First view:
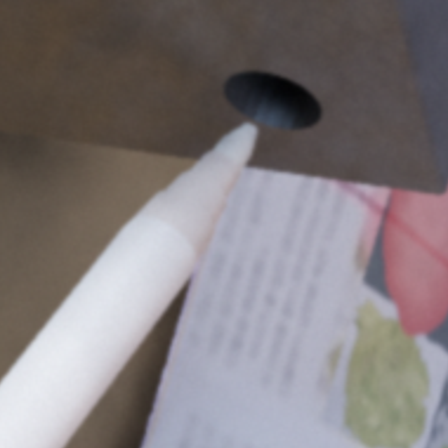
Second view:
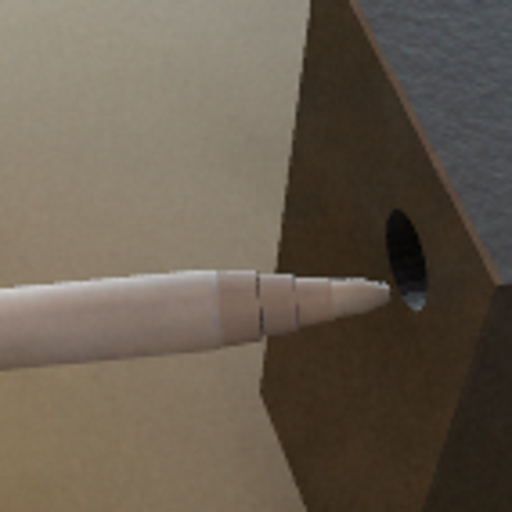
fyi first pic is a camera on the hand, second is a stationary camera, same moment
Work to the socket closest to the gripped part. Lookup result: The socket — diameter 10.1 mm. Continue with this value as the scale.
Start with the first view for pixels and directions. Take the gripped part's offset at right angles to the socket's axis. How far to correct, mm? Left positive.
-0.9 mm

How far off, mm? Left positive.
0.9 mm

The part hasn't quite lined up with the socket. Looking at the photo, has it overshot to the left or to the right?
It has overshot to the left.

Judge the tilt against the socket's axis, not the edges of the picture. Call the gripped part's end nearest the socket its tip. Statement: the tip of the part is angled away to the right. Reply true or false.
true

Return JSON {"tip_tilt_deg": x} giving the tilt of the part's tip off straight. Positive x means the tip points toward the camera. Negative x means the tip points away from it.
{"tip_tilt_deg": -10.0}

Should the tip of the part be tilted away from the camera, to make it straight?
No

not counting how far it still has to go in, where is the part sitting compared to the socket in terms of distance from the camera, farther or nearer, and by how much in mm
farther, 2.8 mm
